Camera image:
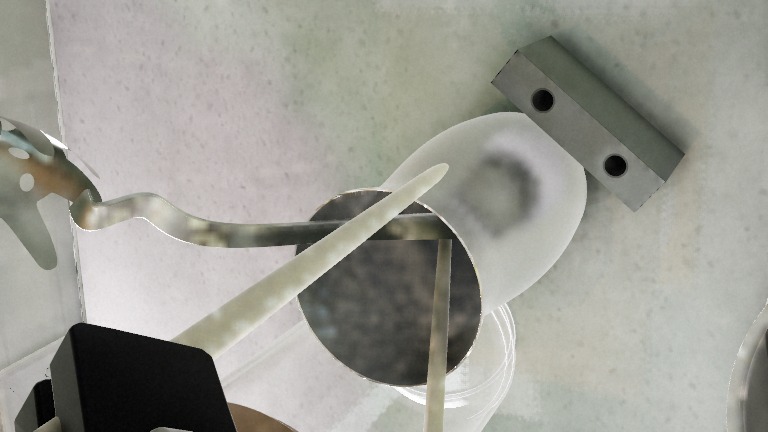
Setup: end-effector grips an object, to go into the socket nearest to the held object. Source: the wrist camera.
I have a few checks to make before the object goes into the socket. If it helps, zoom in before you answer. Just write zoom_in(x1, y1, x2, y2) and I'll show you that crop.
zoom_in(420, 50, 640, 270)
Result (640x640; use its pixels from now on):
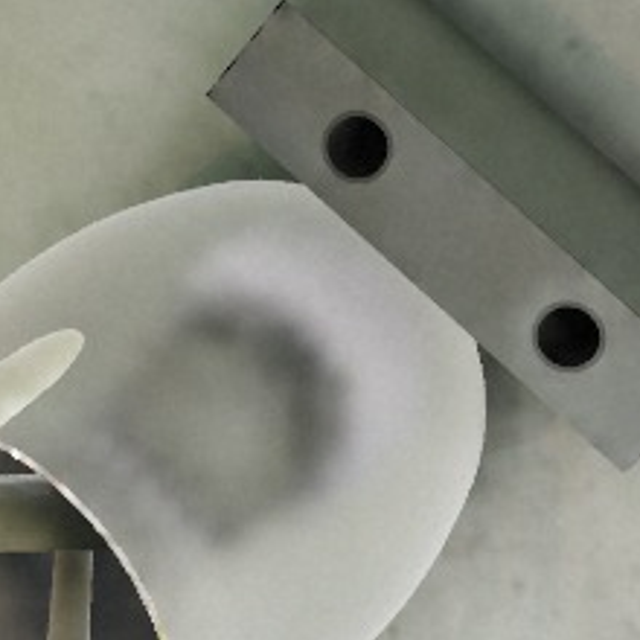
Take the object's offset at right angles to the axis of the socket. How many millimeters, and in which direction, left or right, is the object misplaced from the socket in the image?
1.4 mm, left
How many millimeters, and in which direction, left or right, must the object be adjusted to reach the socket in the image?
1.4 mm, right
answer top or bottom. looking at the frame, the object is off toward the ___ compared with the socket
bottom
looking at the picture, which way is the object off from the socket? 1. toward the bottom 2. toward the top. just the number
1
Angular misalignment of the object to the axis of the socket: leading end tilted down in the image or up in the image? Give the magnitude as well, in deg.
Down, 6°
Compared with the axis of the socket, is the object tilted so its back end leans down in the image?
No
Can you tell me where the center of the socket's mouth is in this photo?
(357, 147)
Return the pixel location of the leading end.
(74, 339)
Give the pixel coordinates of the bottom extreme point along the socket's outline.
(355, 178)
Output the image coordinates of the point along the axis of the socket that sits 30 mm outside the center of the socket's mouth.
(297, 184)
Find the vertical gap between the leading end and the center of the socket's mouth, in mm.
111.6 mm
